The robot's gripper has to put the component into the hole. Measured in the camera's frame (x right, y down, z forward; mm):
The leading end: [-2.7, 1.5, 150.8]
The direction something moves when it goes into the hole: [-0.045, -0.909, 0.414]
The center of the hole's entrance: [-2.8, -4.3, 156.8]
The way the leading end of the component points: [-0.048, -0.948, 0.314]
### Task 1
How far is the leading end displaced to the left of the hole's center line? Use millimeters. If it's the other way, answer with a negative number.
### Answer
0.2
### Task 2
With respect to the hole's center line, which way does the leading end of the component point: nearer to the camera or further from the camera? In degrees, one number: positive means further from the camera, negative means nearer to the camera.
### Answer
-6
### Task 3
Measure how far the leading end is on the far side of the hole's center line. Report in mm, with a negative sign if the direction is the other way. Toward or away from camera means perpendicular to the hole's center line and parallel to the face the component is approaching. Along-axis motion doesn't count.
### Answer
-3.1
